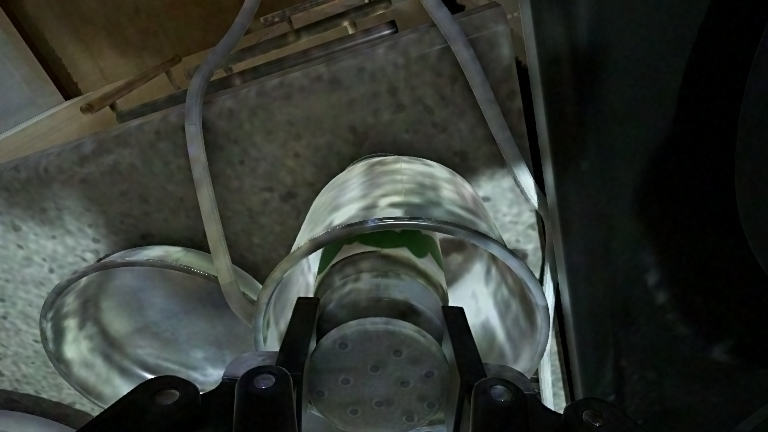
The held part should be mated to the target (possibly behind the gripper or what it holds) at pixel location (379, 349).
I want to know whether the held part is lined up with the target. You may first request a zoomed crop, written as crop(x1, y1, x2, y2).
crop(200, 162, 470, 432)
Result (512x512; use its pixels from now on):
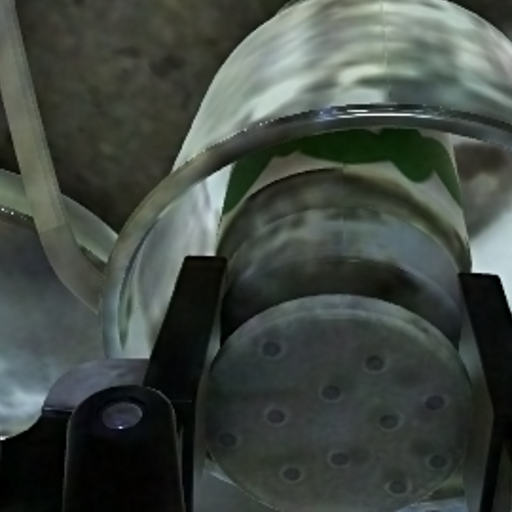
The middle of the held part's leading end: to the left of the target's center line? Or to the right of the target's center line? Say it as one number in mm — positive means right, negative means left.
0
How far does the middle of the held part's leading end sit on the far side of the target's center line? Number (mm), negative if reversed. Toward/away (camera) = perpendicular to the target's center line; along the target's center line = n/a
-3
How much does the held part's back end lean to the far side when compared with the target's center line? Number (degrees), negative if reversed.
-7.3
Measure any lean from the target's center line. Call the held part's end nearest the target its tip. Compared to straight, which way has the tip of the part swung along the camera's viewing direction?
Away from the camera
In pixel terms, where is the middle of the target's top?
(340, 355)
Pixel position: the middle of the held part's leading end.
(338, 400)
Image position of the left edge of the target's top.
(210, 352)
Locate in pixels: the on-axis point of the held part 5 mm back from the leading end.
(337, 425)
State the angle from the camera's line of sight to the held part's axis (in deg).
42.8 degrees
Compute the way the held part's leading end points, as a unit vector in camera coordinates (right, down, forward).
[0.00, -0.40, 0.91]
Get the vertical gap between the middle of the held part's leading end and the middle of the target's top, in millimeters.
11 mm
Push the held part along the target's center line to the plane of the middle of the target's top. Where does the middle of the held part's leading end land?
(339, 341)
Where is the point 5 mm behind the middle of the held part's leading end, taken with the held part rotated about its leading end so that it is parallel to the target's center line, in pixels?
(337, 429)
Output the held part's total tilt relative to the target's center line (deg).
7.3 degrees
